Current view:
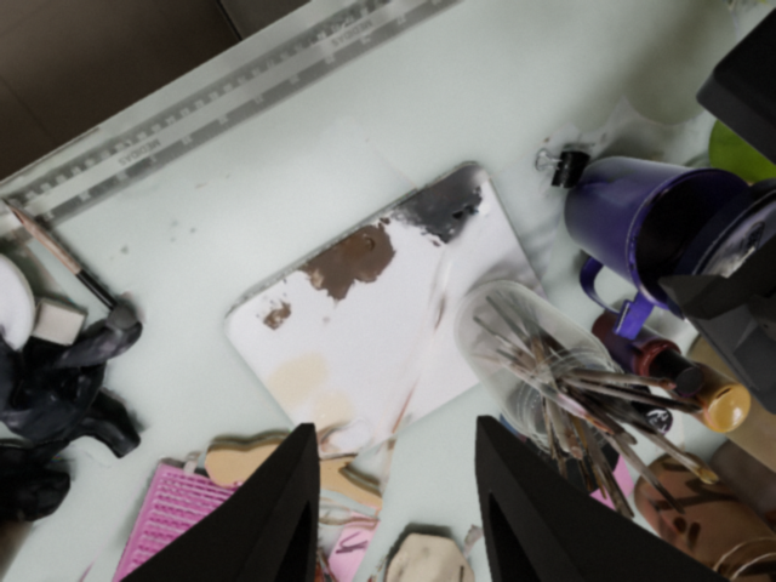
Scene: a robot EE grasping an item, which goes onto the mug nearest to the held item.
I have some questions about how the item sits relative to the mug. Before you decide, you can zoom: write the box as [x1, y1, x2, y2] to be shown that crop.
[506, 120, 776, 390]
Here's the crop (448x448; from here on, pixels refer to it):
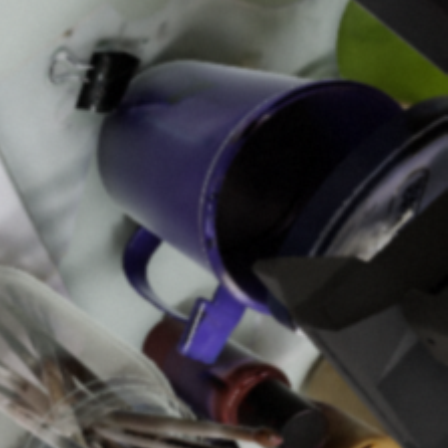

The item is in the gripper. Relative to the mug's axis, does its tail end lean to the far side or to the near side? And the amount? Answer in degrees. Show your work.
If it were straight, the item would be seen about 44° from end-on
It's seen about 69° from end-on
Its tail end leans 69 - 44 = 25° to the far side, so its leading end points to the near side
So: 25° to the far side

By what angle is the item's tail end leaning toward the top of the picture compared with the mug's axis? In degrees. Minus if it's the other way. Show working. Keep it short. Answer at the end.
Leading end at (369, 217)
10 mm back along its center line: (396, 233)
If it were straight, that would be at (392, 224)
The difference has a component of 7.2 px toward the bottom of the picture
At about 3.23 px/mm, that's 7.2 / 3.23 = 2.2 mm
Its tail end leans asin(2.2 / 10) = 13° that way, so its leading end points toward the top of the picture
So: -13

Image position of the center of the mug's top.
(318, 203)

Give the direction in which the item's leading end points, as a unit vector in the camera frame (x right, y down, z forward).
[-0.49, -0.56, 0.67]

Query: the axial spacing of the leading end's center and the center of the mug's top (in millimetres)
23.9

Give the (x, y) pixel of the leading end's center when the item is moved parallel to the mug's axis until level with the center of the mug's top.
(317, 201)
